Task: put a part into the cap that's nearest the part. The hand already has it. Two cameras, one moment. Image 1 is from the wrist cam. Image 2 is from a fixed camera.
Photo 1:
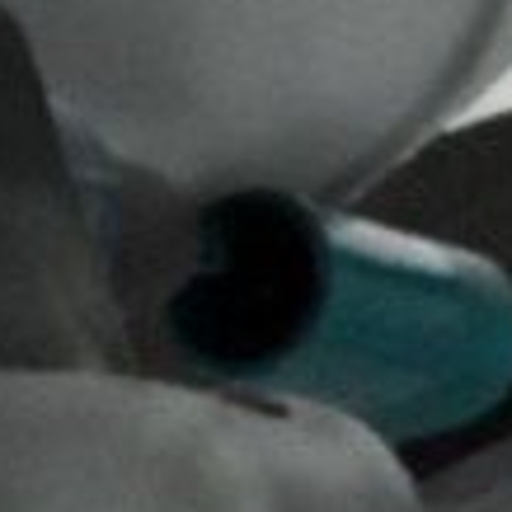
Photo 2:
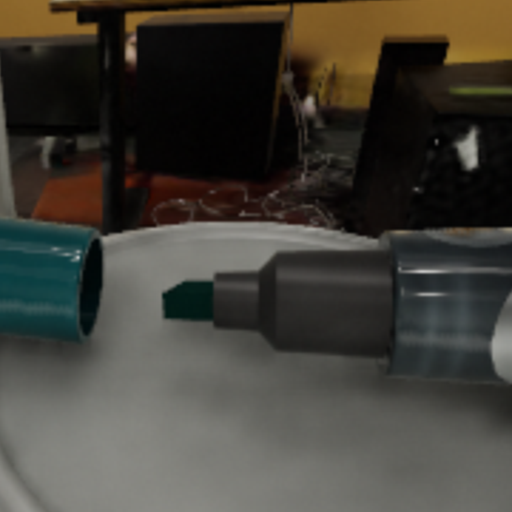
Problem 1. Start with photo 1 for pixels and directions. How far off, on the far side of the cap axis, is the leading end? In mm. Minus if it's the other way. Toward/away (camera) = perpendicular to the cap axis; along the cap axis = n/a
-3
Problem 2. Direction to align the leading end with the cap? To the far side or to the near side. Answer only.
Far side
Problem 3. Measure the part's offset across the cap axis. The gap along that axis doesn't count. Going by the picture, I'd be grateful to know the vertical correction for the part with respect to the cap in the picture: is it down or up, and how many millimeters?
Down, 1 mm
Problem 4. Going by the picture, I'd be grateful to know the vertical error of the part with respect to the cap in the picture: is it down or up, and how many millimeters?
Up, 1 mm
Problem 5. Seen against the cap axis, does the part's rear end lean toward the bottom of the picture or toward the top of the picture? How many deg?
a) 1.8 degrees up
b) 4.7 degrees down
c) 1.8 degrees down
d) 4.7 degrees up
b
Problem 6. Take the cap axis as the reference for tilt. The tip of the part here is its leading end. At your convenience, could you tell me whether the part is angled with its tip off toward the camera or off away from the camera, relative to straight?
Away
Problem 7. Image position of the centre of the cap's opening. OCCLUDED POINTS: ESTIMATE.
x=242, y=282
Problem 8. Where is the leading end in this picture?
x=208, y=252
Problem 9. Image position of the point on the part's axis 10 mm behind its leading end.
x=139, y=240
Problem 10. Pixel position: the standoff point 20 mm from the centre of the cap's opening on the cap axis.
x=100, y=234
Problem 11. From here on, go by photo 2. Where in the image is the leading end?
x=164, y=301
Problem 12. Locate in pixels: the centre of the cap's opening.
x=91, y=286
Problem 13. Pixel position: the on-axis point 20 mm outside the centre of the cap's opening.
x=244, y=304
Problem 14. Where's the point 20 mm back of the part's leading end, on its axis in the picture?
x=341, y=305
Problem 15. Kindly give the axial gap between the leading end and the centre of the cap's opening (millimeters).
10
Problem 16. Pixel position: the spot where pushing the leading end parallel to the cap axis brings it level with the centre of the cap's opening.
x=86, y=292
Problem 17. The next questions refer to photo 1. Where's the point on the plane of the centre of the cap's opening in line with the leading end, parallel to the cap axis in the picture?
x=275, y=276
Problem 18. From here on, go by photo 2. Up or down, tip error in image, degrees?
Down 5.5°
